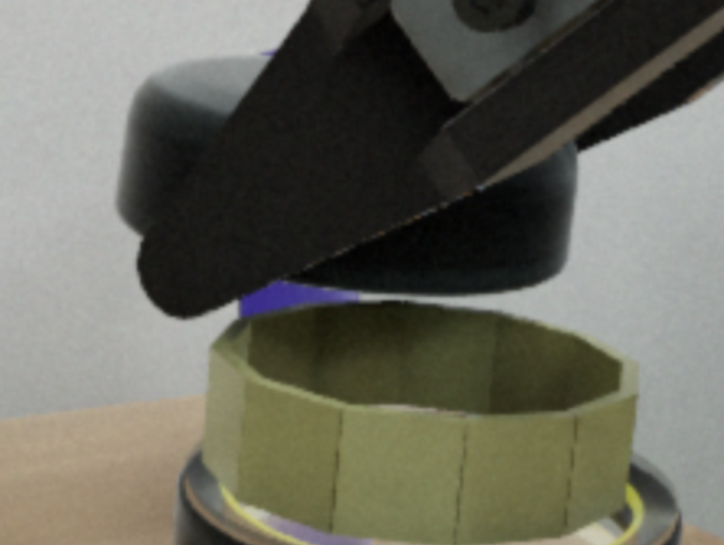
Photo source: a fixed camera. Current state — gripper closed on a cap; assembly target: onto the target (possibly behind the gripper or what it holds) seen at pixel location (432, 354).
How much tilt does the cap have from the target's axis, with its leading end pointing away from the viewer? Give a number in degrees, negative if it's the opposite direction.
1.4
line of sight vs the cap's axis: 76.3°
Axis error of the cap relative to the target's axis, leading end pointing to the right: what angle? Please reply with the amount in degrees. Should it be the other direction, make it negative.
-2.5
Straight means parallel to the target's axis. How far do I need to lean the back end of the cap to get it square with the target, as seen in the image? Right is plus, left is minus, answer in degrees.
-2.5°
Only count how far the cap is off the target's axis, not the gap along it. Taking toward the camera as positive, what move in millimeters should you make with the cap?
19 mm
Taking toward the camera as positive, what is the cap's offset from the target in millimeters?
-19 mm
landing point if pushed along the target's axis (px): (340, 289)
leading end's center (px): (345, 233)
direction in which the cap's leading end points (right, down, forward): [-0.16, 0.97, 0.18]
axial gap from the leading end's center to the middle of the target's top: 5 mm
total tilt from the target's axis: 2.9°
